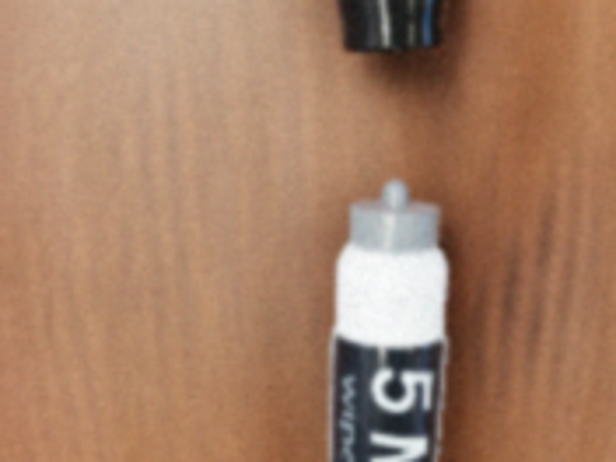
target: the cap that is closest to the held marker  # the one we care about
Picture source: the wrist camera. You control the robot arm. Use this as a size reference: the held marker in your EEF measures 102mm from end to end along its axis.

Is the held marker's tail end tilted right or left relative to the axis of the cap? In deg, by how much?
4° left

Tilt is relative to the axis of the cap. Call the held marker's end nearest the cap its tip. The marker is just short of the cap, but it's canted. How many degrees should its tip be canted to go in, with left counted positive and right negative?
+4°
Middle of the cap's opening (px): [393, 49]
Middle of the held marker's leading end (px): [396, 180]
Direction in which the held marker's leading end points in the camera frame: [0.03, -0.95, -0.30]
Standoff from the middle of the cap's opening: 19.2 mm
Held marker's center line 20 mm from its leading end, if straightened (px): [400, 310]
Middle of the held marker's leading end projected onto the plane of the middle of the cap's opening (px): [391, 49]
